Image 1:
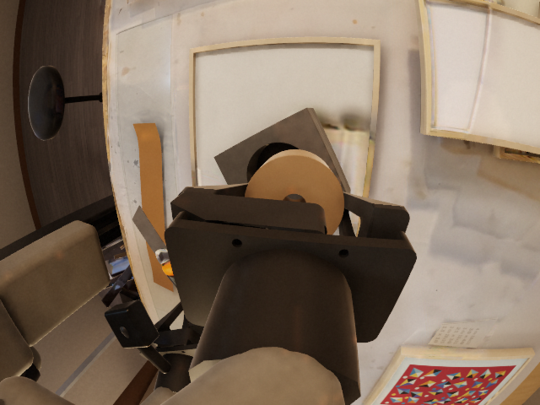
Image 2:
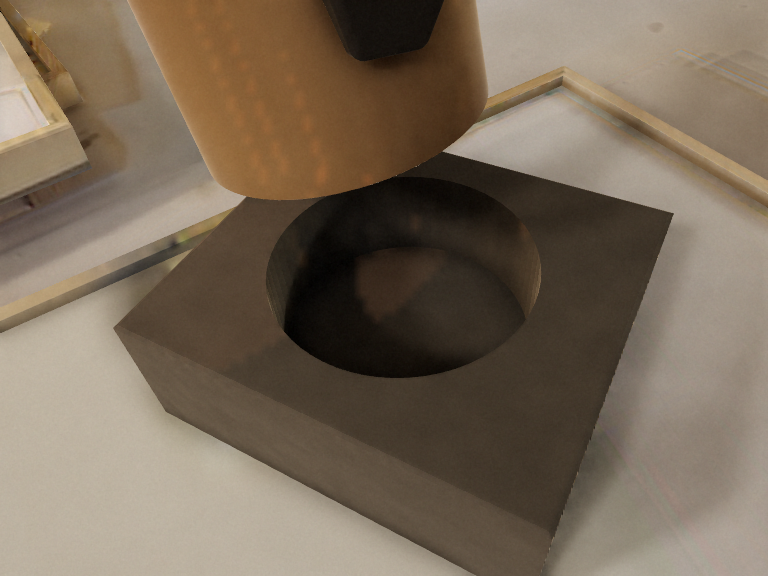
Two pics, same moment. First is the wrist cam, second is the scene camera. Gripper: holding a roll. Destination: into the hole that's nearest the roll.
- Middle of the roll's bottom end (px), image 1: (295,189)
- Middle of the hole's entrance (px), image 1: (279,177)
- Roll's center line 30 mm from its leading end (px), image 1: (294,199)
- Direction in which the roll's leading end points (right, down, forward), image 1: [0.11, -0.28, 0.95]
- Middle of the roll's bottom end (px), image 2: (345,119)
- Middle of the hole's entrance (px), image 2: (401,263)
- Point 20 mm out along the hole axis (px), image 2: (397,203)
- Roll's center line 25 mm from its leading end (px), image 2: (313,14)
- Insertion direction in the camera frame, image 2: [0.07, 0.66, 0.75]
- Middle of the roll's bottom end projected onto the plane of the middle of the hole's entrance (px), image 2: (358,215)
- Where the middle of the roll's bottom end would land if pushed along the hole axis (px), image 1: (302,180)
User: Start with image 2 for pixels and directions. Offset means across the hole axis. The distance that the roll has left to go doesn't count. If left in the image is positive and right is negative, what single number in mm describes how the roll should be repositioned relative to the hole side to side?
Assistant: -10.1 mm
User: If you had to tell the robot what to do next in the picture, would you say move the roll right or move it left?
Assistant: I'd say move it right.
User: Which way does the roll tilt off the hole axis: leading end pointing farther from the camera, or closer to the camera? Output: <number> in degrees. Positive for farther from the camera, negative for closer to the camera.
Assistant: -8
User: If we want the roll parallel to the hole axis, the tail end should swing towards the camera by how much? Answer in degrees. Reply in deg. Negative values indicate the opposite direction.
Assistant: 8
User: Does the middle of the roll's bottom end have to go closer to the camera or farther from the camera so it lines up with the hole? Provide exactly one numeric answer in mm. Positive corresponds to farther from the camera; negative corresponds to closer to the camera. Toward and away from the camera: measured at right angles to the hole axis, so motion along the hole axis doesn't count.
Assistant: -19.9
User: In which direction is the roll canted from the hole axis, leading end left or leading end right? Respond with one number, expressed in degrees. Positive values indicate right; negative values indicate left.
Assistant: 9
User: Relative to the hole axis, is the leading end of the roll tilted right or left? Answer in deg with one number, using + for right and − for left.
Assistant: 9
